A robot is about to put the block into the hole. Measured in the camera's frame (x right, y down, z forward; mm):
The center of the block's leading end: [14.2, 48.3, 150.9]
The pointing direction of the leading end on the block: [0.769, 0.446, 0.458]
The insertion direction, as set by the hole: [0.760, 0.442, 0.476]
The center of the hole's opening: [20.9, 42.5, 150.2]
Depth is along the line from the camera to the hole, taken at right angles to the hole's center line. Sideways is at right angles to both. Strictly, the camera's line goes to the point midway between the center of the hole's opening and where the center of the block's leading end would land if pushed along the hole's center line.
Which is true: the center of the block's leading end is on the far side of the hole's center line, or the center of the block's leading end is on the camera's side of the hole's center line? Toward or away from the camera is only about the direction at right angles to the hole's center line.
Far side
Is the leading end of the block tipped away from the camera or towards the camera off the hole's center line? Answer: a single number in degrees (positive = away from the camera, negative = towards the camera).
-1
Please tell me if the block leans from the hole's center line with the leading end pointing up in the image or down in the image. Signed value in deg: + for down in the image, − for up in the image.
0
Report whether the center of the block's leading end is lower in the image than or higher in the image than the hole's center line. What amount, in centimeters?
0.76 cm lower
